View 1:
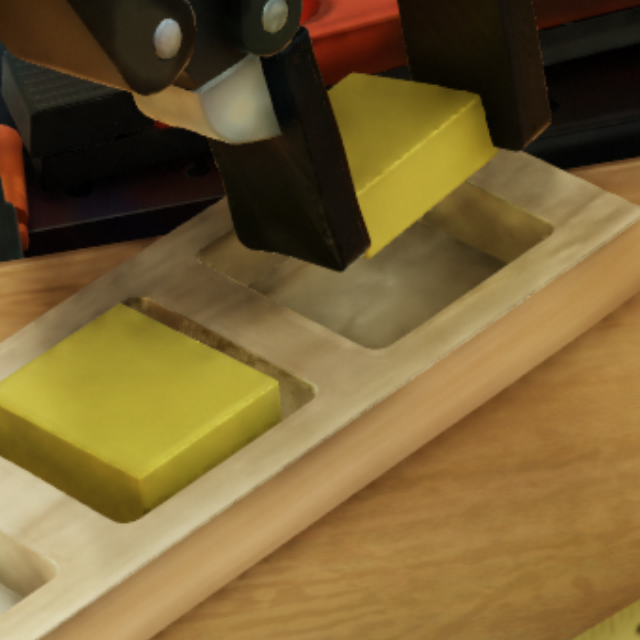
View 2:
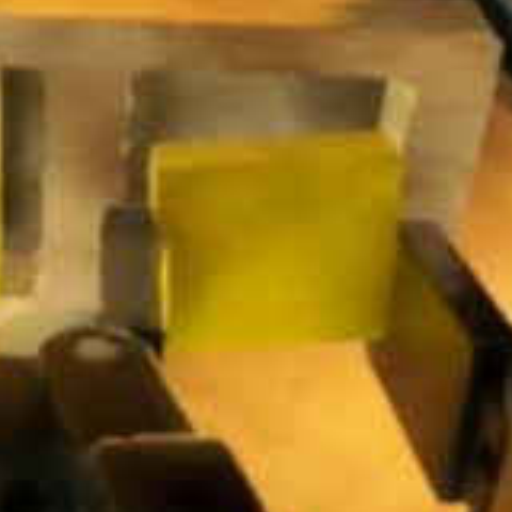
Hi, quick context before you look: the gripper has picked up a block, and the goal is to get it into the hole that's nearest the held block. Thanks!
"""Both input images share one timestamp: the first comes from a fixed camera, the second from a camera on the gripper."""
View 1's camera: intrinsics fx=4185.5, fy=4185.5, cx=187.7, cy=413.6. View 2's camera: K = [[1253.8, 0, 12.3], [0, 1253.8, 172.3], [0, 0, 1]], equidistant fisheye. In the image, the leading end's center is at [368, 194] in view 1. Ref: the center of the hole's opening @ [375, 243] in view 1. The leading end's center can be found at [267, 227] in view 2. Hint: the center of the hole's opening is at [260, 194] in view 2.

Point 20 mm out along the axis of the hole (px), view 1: [365, 129]
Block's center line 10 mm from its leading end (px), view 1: [352, 135]
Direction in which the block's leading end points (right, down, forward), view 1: [0.25, 0.84, 0.48]
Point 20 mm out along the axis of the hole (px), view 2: [282, 277]
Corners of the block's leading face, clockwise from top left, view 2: [145, 143], [383, 129], [378, 305], [153, 320]
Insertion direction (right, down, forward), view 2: [0.02, -0.52, 0.85]
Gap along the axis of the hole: 9 mm
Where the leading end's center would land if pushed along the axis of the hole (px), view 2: [258, 192]
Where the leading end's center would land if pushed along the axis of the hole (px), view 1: [373, 243]

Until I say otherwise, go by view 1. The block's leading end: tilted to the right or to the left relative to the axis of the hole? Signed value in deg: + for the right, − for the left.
+9

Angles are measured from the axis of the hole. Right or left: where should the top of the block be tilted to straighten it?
right

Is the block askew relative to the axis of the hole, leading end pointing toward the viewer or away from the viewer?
Toward

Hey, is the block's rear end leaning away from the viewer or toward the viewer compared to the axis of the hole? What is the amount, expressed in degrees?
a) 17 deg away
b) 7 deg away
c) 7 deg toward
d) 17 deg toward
b

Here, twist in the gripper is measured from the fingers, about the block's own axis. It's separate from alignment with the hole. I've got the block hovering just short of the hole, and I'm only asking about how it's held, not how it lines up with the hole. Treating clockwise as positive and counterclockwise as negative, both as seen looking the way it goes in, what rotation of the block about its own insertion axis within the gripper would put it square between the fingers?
7°

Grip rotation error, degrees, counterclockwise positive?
+7°

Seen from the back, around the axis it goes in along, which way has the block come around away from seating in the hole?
Counterclockwise

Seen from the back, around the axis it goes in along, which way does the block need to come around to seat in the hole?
Clockwise

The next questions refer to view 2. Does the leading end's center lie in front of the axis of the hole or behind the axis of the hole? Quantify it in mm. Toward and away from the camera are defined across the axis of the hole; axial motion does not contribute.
0 mm
